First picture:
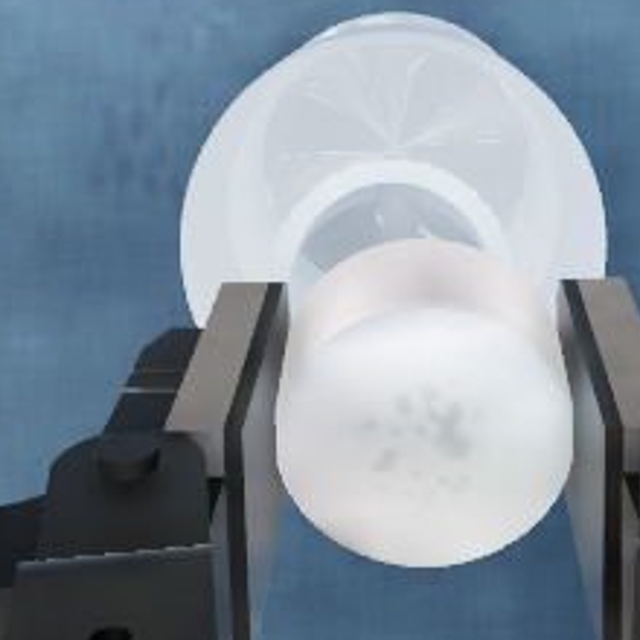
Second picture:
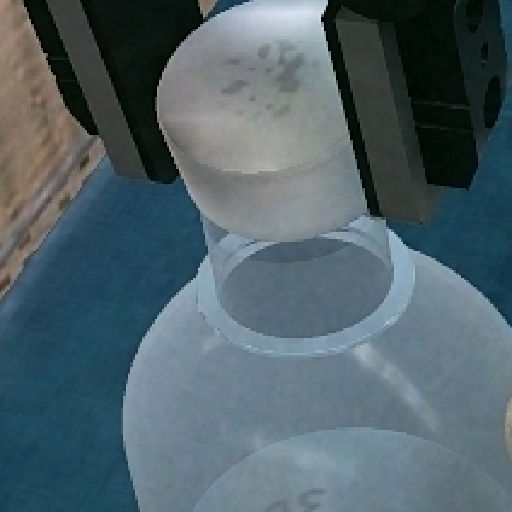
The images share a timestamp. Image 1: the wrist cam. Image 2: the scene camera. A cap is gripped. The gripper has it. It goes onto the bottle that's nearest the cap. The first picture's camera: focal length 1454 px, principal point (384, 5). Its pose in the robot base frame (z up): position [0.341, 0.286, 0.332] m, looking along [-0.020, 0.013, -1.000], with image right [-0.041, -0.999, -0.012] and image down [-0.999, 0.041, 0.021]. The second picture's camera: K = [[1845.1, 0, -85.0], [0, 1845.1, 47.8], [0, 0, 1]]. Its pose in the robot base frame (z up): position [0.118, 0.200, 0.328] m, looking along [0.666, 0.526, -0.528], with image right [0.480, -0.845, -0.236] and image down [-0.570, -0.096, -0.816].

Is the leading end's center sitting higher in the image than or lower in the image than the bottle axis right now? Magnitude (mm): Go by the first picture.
3.4 mm lower

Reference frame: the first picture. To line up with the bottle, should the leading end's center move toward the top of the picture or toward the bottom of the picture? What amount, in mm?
3.4 mm up

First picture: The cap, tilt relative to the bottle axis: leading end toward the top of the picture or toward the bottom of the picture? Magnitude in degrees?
15° up
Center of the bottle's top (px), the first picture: (391, 281)
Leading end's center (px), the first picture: (422, 364)
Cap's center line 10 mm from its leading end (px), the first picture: (423, 415)
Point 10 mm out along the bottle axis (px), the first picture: (391, 299)
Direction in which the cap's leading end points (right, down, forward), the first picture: [0.01, -0.28, 0.96]
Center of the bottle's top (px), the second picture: (303, 276)
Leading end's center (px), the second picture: (293, 149)
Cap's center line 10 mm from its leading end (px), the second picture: (276, 103)
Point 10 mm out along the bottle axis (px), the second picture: (294, 223)
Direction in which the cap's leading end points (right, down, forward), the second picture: [0.36, 0.64, 0.68]
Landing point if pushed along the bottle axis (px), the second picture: (317, 297)
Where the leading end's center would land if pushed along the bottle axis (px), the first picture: (419, 308)

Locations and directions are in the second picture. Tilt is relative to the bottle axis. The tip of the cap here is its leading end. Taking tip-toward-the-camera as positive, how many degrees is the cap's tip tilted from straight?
-13 degrees

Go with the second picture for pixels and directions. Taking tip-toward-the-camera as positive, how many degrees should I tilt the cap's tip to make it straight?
13 degrees
